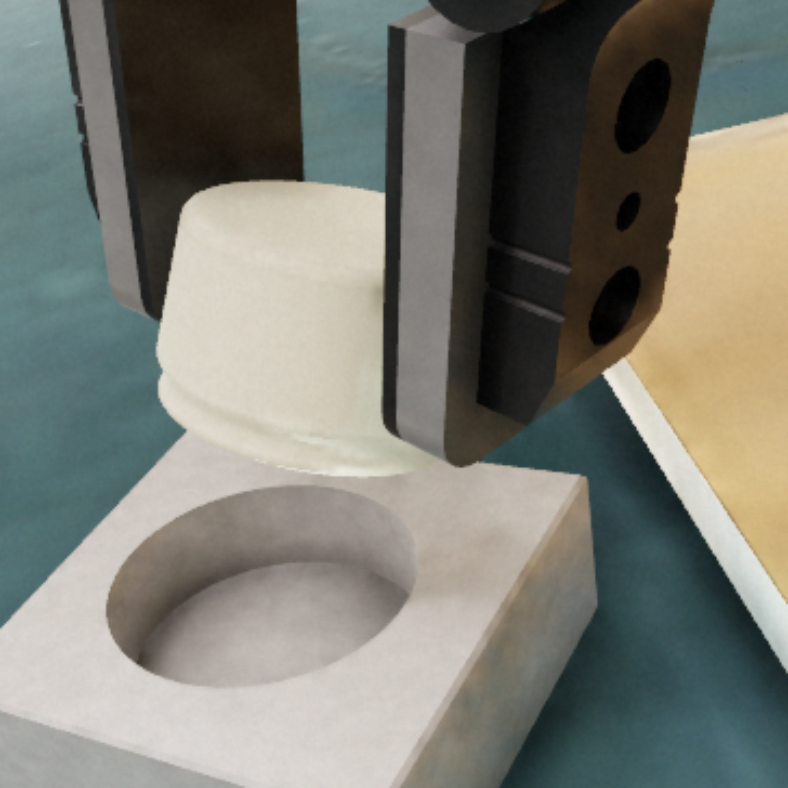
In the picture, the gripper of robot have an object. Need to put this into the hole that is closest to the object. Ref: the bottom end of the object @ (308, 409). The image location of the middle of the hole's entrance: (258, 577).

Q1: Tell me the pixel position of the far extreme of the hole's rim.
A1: (241, 492)

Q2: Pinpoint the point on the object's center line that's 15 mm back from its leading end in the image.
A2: (336, 262)

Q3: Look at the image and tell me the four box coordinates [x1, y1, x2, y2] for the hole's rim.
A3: [106, 485, 417, 687]

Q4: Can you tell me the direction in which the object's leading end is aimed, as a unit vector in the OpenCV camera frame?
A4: [-0.10, 0.87, 0.48]

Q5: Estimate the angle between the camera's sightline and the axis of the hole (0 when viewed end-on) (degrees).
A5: 53 degrees

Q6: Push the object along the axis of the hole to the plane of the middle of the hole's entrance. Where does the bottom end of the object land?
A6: (338, 548)

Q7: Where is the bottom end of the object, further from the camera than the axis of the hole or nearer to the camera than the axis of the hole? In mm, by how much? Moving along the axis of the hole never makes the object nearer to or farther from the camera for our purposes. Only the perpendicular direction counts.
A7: Further, 1.8 mm

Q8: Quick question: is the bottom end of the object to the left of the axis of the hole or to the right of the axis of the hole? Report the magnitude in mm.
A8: Right, 8.9 mm

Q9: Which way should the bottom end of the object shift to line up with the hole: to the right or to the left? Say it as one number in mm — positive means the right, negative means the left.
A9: -8.9

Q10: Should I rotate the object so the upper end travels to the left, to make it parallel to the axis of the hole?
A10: Yes

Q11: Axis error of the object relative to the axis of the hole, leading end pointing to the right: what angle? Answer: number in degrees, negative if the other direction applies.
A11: -21

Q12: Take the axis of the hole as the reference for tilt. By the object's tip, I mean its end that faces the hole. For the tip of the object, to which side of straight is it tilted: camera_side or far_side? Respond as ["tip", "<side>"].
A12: ["tip", "camera_side"]

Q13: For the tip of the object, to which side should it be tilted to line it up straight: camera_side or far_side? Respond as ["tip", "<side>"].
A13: ["tip", "far_side"]
